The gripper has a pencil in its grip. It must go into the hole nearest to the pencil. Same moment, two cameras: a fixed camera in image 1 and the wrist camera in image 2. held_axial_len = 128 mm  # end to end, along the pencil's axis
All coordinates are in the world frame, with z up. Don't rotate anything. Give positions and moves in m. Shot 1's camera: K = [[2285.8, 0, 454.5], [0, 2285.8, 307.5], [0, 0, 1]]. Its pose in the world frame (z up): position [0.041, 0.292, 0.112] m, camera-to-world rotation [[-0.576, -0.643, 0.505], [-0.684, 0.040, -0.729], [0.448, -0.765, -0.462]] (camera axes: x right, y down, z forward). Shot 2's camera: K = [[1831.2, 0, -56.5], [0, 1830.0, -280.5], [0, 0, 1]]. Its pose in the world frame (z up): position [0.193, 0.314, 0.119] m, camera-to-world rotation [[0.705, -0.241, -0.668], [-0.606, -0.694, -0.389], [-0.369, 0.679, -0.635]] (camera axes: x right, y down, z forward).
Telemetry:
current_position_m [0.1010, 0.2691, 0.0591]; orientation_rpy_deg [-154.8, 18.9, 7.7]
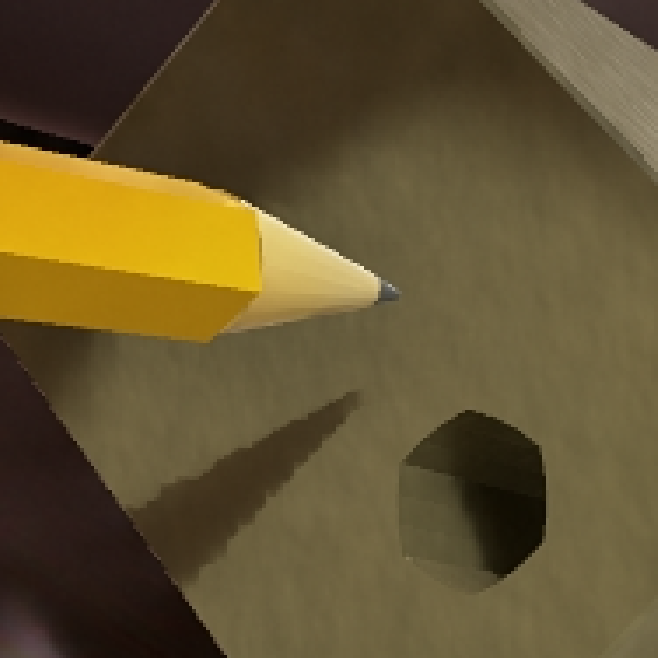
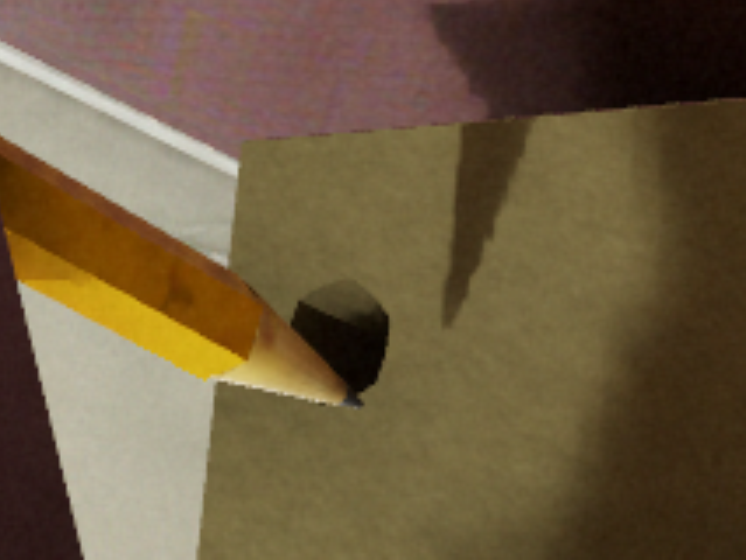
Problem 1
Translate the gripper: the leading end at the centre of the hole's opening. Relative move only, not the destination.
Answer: [-0.0080, -0.0054, -0.0091]
